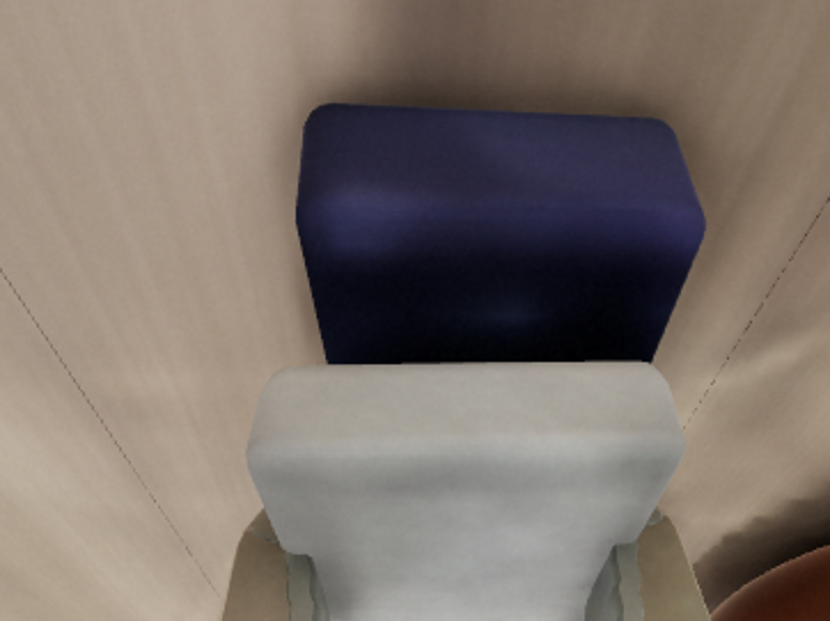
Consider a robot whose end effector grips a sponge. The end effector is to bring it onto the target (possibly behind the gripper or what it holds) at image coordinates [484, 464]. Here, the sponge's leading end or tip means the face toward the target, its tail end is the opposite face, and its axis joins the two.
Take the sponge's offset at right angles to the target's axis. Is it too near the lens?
Yes

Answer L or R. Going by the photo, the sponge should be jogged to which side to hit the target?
R

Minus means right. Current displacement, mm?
5.6 mm

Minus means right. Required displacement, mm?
-5.6 mm
